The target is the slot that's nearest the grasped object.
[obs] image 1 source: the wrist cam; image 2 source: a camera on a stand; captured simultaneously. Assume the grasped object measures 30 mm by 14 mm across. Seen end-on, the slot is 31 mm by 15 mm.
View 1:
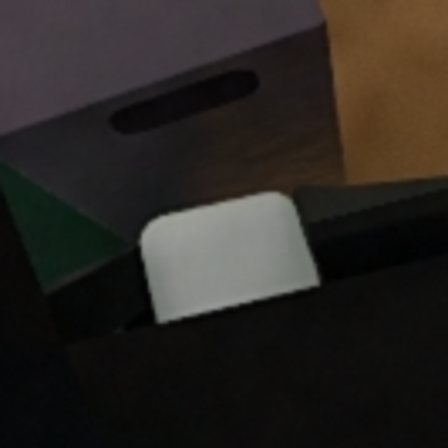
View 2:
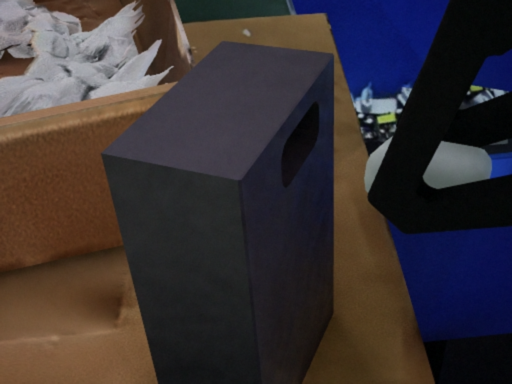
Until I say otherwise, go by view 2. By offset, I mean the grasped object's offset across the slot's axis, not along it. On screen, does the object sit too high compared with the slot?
No
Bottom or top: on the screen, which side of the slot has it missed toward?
bottom
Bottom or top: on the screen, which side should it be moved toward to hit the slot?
top
